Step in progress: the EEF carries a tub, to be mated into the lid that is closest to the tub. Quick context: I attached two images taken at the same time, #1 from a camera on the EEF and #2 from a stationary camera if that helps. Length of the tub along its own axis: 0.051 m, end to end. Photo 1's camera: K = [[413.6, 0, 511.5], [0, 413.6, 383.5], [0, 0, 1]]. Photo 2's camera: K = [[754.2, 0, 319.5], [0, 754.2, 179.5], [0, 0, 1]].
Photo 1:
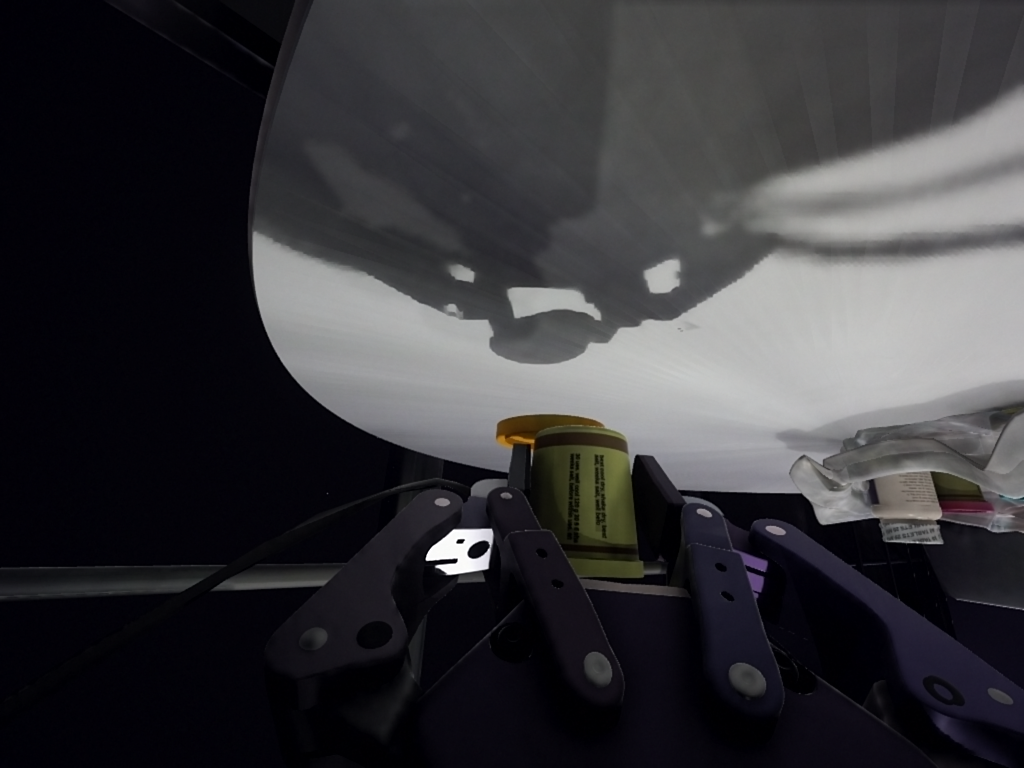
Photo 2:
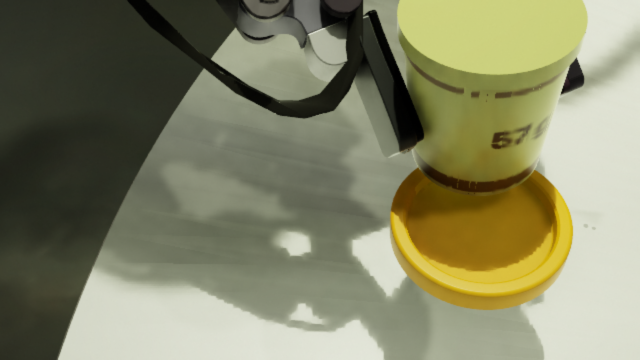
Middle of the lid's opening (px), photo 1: (550, 443)
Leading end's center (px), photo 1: (580, 436)
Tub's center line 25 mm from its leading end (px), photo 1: (579, 498)
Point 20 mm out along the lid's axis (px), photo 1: (549, 487)
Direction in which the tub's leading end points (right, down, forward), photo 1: [0.07, -0.93, 0.36]
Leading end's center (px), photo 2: (474, 150)
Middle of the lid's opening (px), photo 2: (480, 217)
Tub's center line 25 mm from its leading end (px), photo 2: (481, 88)
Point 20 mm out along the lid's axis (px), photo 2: (489, 171)
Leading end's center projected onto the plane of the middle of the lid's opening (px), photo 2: (474, 152)
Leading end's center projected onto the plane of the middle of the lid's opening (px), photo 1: (580, 434)
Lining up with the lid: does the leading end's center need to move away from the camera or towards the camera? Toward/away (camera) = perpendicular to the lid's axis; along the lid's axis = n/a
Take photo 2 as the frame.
Towards
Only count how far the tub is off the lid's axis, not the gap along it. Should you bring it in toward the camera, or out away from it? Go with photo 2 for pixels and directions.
In toward the camera
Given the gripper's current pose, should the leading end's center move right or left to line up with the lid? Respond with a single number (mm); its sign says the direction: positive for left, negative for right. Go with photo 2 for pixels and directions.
-5.1
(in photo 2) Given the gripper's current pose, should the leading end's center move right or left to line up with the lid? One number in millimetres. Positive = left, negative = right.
-5.1
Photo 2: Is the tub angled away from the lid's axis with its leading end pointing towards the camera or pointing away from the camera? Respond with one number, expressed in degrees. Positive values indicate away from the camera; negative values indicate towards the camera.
-1
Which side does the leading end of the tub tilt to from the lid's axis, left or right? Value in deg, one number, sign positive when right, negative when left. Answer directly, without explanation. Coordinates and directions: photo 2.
+2
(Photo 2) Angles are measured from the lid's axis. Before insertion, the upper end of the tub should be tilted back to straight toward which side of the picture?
Right
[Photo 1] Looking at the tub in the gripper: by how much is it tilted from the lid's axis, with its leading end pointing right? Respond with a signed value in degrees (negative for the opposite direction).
0
